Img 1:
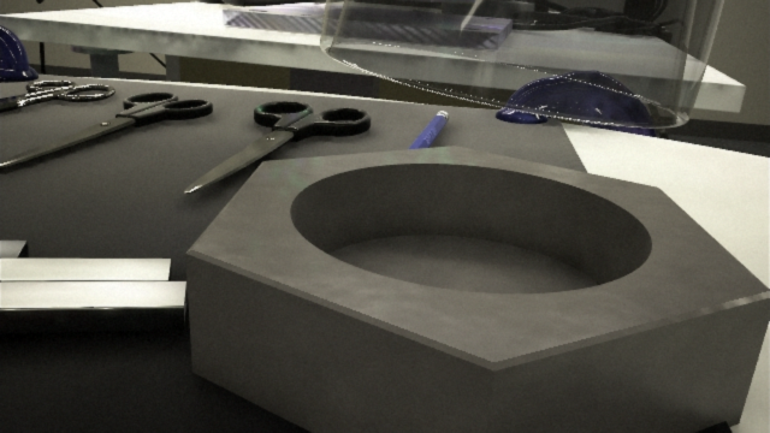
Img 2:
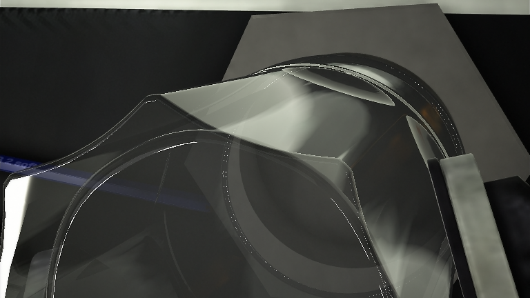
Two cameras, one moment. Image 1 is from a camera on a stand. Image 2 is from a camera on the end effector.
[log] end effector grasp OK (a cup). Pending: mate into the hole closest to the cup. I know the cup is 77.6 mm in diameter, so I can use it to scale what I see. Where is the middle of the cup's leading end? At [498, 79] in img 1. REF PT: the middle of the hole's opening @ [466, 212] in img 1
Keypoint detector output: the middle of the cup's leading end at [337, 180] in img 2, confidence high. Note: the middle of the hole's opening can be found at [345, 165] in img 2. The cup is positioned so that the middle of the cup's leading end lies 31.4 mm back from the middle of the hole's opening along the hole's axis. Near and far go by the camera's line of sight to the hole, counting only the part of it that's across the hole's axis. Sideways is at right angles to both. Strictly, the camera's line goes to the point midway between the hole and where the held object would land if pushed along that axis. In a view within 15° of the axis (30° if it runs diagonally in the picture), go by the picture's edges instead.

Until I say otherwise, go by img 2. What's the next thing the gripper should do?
Tilt the cup's tail end 3.9° right and 5.7° to the far side, pivoting on its leading end. Shift the cup 4 mm to the far side. Then push it straight in.
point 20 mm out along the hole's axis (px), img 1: [475, 129]
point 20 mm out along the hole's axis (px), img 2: [337, 180]
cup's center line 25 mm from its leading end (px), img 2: [323, 195]
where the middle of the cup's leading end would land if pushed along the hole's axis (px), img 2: [350, 155]
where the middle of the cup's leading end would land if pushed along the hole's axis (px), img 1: [482, 216]

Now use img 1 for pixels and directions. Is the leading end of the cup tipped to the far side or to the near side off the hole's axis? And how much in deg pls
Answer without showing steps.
near side, 1.7°
